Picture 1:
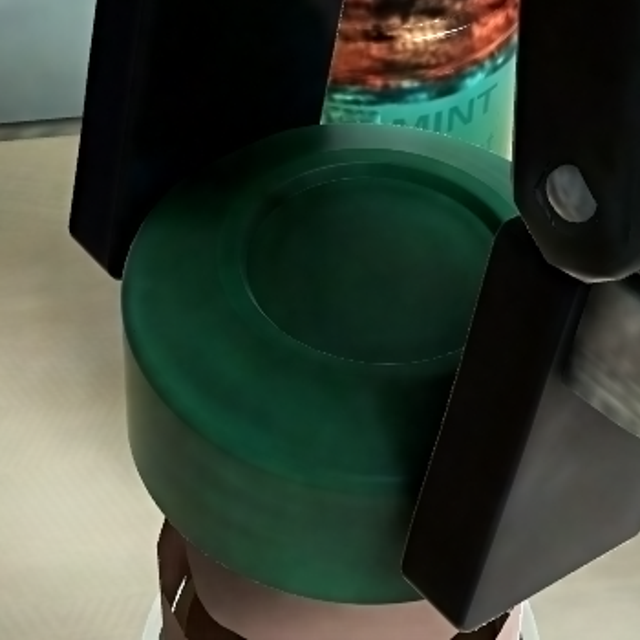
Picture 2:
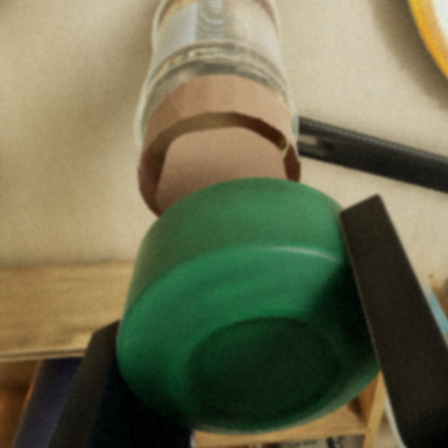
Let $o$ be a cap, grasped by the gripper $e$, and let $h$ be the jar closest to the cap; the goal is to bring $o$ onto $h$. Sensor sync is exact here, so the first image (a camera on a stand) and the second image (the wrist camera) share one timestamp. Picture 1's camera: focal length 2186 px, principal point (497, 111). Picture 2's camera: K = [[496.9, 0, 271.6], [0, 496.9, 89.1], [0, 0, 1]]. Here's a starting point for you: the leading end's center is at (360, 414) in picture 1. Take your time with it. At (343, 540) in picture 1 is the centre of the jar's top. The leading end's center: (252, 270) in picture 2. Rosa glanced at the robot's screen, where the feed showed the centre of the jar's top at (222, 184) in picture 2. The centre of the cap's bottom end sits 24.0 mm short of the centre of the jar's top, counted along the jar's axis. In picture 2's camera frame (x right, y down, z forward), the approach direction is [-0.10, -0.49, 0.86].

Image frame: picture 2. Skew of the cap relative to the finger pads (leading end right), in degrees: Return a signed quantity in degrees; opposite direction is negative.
-0.7
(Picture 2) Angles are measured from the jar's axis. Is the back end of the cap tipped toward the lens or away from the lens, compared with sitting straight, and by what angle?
Toward the lens, 3.6°
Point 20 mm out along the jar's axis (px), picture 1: (345, 403)
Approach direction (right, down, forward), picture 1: [-0.06, 0.75, 0.66]
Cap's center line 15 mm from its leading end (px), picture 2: (259, 346)
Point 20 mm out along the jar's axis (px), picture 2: (223, 255)
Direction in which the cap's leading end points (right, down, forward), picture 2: [-0.11, -0.44, 0.89]
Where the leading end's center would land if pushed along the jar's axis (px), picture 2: (245, 181)
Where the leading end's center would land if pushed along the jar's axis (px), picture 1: (357, 582)
